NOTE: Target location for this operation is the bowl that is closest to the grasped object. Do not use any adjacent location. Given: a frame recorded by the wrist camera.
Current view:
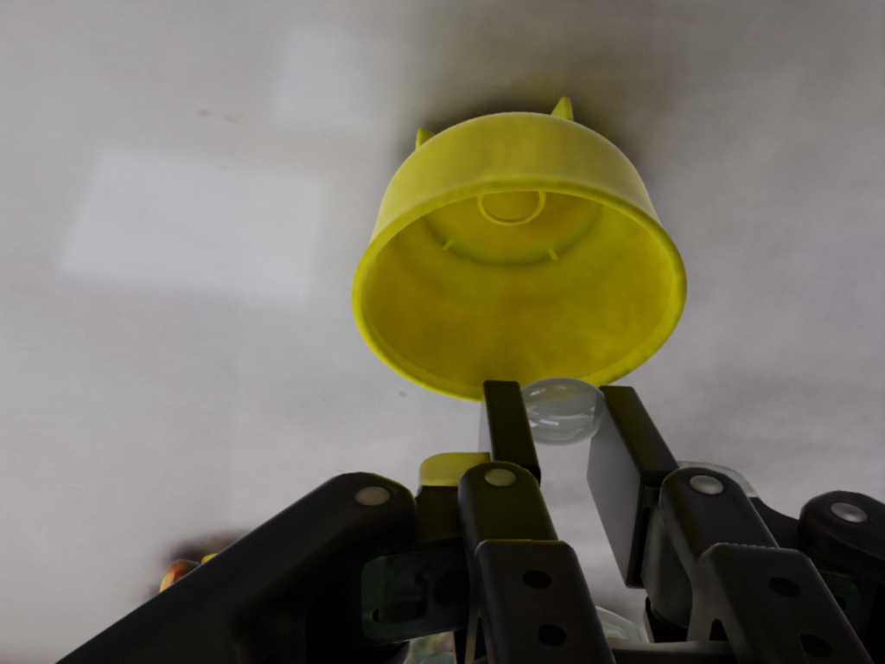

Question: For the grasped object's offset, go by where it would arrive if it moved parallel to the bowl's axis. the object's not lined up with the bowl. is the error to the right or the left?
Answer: to the right
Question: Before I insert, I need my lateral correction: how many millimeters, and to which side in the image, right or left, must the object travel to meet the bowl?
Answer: 6.2 mm, left
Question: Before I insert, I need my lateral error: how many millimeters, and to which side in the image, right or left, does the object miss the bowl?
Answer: 6.2 mm, right
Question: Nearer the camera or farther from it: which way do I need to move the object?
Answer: Nearer the camera.
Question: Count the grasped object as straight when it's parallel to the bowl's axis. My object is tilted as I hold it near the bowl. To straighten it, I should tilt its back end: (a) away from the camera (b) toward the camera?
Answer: b
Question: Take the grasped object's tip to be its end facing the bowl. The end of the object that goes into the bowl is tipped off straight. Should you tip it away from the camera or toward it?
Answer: away
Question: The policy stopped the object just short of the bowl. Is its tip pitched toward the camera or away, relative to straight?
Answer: Its tip is pitched toward the camera.
